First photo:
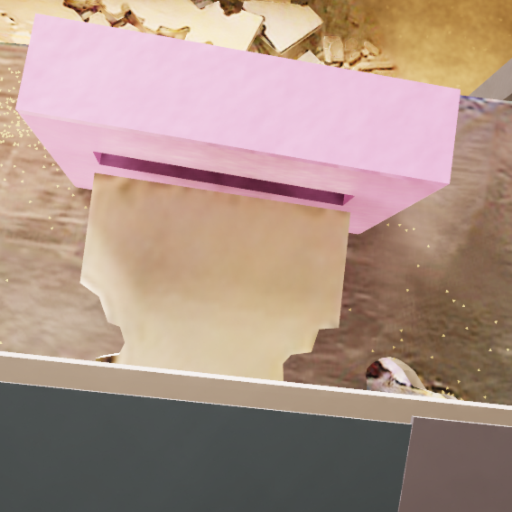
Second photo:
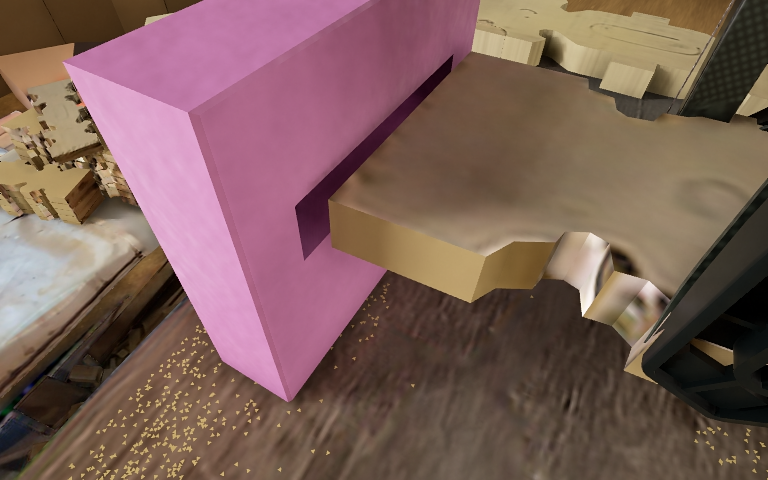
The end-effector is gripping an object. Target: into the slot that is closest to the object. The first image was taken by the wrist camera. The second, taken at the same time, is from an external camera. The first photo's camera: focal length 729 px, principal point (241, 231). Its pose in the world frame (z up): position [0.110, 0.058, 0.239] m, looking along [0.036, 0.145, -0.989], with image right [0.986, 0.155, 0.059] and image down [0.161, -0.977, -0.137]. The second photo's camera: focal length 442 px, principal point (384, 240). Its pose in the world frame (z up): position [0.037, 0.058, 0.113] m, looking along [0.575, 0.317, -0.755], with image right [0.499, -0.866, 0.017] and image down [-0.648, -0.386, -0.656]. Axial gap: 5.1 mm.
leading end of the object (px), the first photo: (222, 196)
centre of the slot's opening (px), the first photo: (223, 179)
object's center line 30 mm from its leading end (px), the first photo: (205, 312)
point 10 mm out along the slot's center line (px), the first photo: (217, 216)
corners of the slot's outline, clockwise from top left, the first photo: (92, 151), (355, 195), (342, 205), (99, 164)
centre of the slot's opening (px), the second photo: (389, 142)
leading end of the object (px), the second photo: (411, 133)
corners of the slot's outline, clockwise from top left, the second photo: (294, 206), (453, 53), (446, 104), (304, 261)
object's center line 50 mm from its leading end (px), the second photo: (654, 213)
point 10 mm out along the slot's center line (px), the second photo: (428, 157)
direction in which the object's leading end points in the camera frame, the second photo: [-0.87, -0.37, 0.32]
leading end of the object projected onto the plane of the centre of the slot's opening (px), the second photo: (390, 126)
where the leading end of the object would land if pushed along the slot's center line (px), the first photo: (225, 176)
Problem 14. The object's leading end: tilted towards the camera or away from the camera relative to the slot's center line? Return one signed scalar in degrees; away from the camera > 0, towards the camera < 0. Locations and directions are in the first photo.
+0.7
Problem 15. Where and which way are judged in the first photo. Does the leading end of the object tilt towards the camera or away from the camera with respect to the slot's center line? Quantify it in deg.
away, 0.7°
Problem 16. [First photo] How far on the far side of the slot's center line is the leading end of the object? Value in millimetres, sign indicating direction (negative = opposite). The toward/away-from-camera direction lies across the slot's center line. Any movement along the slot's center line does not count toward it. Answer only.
-4.1
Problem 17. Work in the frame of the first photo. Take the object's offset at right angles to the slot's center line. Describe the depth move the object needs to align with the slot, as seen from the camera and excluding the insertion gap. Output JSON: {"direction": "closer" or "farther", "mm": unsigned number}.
{"direction": "farther", "mm": 4.1}
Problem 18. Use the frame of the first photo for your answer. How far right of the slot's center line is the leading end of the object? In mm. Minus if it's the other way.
+0.4
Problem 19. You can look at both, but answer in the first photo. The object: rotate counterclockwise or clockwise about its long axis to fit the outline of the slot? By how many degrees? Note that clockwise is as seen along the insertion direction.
counterclockwise, 0.4°
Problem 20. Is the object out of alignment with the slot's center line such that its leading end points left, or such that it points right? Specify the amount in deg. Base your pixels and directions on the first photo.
left, 0.8°
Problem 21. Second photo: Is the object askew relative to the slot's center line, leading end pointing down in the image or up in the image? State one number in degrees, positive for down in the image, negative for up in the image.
+1.0
